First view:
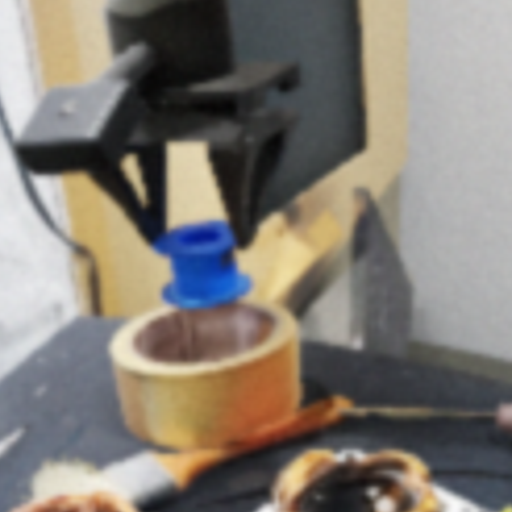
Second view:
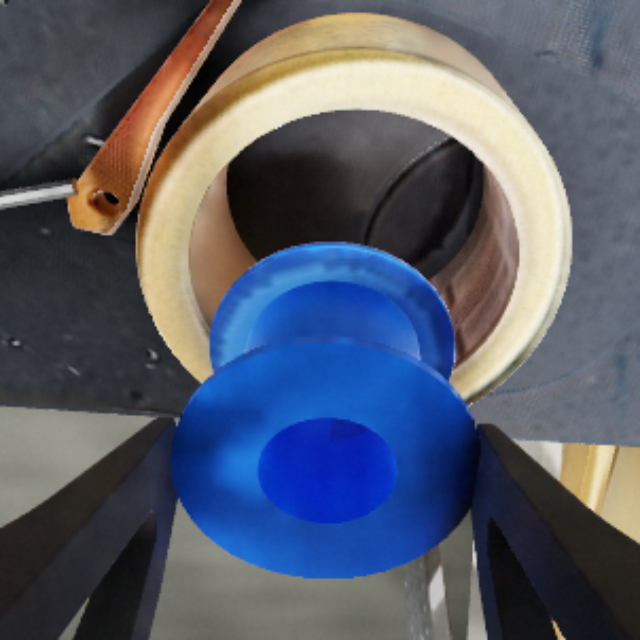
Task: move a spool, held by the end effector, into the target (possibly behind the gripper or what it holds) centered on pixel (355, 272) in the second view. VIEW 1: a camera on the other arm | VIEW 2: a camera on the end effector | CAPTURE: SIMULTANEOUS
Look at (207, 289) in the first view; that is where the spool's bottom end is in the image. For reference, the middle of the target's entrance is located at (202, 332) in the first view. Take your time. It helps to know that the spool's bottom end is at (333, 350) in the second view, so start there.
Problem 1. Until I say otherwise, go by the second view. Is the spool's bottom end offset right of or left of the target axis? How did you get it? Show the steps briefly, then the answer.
Leading end at (333, 350), target at (355, 272)
Gap along the axis ≈ 27.4 mm
Pushed straight in, it lands at (337, 284)
Its miss has a component of 17.7 px left
Scale that way ≈ 4.14 px/mm
Offset = 17.7 / 4.14 = 4.3 mm
Final answer: Left
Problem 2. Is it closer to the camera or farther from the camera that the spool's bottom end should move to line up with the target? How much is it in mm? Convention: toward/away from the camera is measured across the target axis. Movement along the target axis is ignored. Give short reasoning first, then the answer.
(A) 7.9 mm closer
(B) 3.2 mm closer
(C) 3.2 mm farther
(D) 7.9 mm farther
The second view: leading end at (333, 350), target at (355, 272)
The first view: leading end at (207, 289), target at (202, 332)
Let g be the gap along the axis, d the offset away from the second view's camera, and s the offset to the right in the second view
s ≈ -4.3 mm
In the second view it looks 16.2 mm out along the axis: 0.49 g + 0.87 d + 0.02 s = 16.2
In the first view it looks 24.9 mm out along the axis: 0.89 g + 0.4 d + 0.22 s = 24.9
Solving: g = 27.6 mm, d = 3.2 mm
Final answer: B
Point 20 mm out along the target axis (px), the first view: (198, 302)
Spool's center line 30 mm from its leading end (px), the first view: (200, 243)
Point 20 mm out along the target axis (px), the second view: (354, 317)
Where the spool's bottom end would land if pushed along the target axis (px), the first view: (212, 330)
